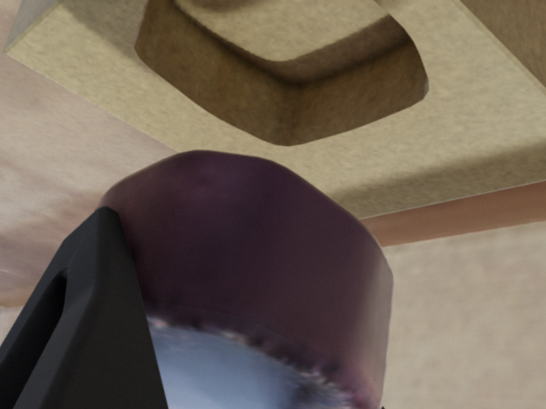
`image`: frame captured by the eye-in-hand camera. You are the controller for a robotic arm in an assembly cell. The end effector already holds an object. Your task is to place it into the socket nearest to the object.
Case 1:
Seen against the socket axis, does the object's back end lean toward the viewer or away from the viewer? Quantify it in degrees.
10 degrees toward
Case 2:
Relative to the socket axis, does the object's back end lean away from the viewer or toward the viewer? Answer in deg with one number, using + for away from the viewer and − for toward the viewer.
-10
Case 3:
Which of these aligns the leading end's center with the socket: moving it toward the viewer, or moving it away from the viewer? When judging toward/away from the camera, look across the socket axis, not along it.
Toward
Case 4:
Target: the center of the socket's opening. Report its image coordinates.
(274, 68)
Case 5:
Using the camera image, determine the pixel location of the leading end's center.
(238, 245)
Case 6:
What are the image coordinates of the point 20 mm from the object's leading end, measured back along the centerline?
(220, 323)
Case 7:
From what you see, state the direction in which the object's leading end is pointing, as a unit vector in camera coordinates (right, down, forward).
[0.20, -0.85, 0.48]
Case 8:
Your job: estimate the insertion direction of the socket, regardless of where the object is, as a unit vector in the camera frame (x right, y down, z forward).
[0.21, -0.92, 0.32]
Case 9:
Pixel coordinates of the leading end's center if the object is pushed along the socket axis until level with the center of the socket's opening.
(274, 88)
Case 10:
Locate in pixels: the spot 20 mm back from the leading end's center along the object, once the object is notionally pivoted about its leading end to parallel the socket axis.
(219, 328)
